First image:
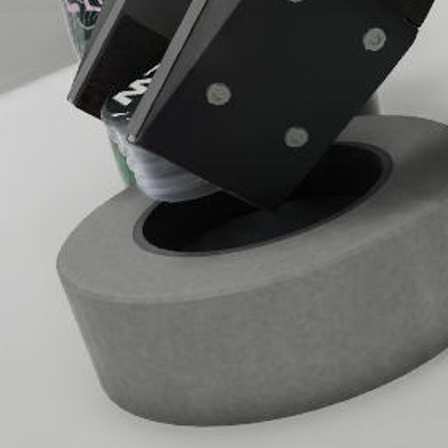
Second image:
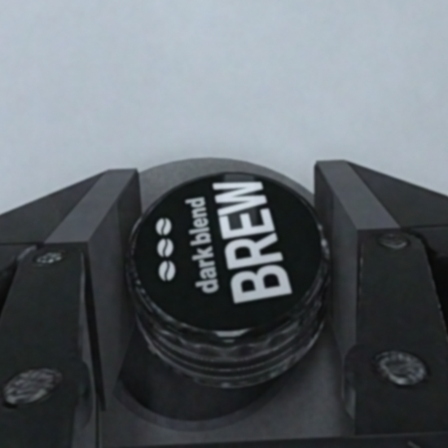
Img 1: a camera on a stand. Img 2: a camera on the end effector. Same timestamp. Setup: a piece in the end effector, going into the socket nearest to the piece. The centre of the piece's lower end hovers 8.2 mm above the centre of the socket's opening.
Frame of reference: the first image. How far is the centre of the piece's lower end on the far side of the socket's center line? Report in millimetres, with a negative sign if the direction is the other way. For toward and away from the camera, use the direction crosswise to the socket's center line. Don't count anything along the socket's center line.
+7.3

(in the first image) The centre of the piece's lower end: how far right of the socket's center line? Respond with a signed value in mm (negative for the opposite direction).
-1.6

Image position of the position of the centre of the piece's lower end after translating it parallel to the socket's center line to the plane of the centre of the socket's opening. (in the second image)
[233, 305]

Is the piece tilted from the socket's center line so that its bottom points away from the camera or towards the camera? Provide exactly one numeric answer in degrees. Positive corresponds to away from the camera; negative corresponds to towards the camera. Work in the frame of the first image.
+3

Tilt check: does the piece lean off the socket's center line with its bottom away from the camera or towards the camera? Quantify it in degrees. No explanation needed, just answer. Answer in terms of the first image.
Away, 3°

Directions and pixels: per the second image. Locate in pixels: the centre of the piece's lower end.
[231, 293]

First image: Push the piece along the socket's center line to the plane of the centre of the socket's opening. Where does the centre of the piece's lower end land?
[250, 184]

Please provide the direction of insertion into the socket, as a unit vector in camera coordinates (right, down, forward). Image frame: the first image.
[0.25, 0.89, 0.38]

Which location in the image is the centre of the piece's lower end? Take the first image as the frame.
[237, 143]

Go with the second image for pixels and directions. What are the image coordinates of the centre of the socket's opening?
[199, 304]

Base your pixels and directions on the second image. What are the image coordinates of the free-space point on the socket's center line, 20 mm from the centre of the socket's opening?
[188, 272]

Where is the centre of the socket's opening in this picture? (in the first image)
[262, 194]
